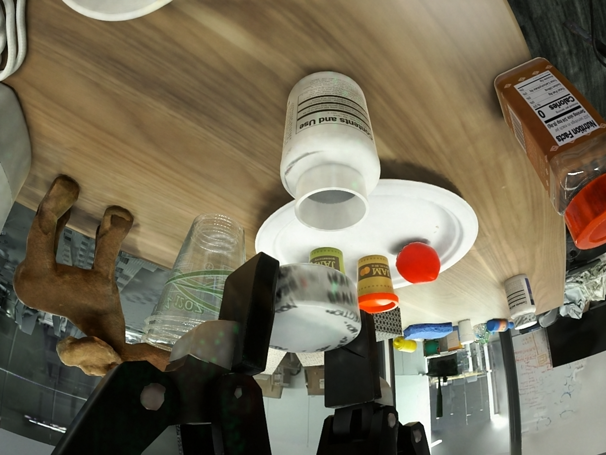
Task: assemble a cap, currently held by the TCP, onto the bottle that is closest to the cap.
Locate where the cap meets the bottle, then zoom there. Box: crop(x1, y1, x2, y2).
crop(210, 130, 420, 340)
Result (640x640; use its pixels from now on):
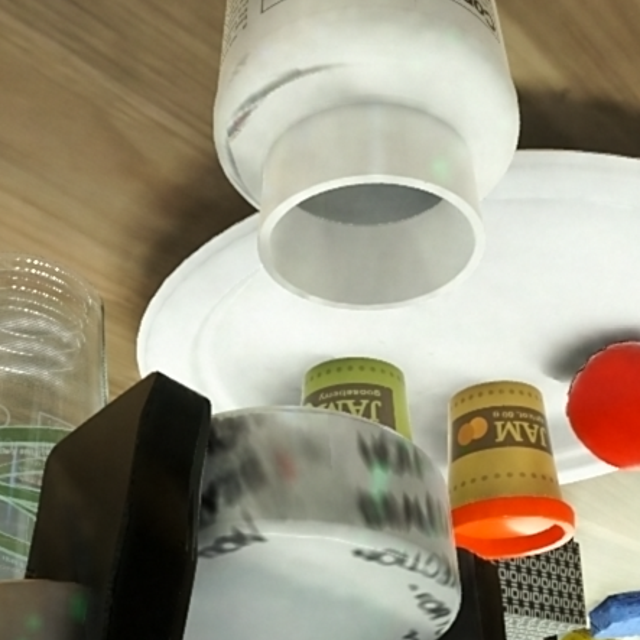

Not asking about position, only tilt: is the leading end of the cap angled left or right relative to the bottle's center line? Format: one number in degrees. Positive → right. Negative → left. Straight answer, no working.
-1

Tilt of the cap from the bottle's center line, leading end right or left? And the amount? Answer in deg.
Left, 1°

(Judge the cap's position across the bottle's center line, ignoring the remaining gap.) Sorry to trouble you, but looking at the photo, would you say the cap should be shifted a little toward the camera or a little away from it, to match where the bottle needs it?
toward

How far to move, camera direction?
3.2 mm toward the camera.

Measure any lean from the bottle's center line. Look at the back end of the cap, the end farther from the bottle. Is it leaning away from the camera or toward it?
Toward it

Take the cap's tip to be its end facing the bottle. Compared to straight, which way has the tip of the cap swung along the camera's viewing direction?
Away from the camera

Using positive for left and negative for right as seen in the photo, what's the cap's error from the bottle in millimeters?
+11.1 mm

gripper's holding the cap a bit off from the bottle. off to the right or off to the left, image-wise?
to the left
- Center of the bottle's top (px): (371, 250)
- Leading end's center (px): (285, 499)
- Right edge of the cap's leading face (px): (446, 494)
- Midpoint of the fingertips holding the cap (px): (291, 492)
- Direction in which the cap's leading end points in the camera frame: [0.01, -0.70, 0.72]
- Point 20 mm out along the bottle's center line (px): (376, 381)

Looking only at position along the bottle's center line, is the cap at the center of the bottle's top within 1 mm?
No
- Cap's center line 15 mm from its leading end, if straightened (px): (282, 620)
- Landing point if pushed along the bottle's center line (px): (291, 264)
